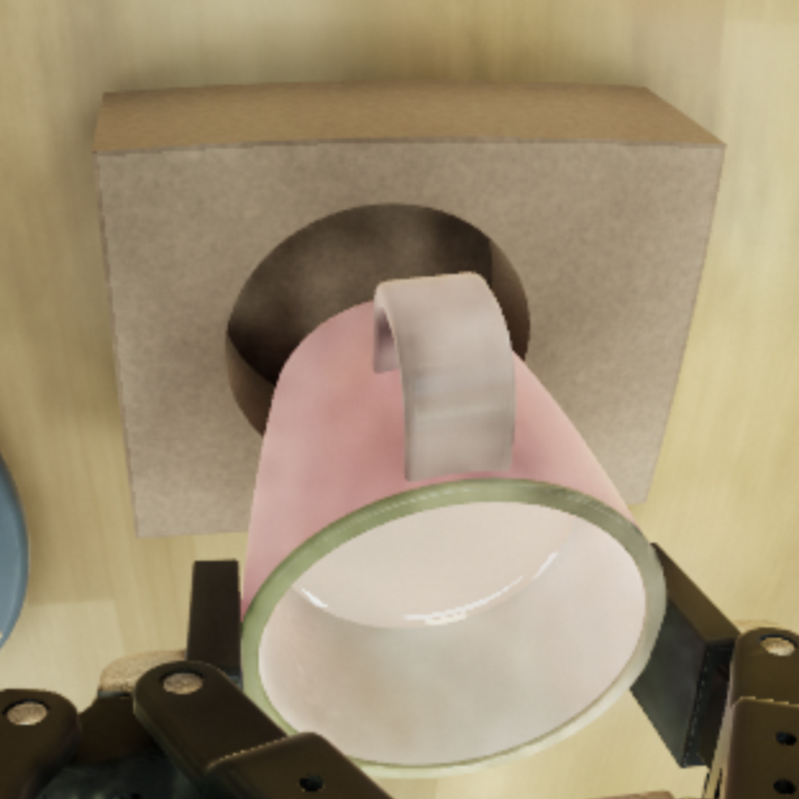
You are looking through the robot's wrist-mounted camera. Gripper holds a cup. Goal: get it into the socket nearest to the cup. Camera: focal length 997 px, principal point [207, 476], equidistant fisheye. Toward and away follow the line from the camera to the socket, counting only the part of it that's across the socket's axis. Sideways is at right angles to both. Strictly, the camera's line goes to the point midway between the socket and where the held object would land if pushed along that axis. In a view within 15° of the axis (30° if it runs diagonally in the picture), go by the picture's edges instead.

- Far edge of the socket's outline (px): [421, 463]
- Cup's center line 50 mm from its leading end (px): [440, 580]
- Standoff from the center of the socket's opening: 1.7 mm
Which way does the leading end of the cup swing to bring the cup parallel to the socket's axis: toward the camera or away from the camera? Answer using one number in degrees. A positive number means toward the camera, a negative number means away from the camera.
0
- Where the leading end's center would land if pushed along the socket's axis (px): [394, 397]
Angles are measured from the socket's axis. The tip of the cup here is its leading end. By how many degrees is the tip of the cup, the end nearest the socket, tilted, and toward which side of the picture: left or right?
3° to the right
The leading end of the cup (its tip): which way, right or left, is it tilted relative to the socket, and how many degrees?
Right, 3°
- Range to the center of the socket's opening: 19.4 cm
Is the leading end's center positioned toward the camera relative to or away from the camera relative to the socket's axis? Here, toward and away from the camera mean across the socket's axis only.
Away
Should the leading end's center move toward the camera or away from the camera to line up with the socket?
Toward
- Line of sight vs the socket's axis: 32°
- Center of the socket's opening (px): [381, 348]
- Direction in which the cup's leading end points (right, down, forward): [0.01, -0.63, 0.78]
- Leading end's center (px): [396, 402]
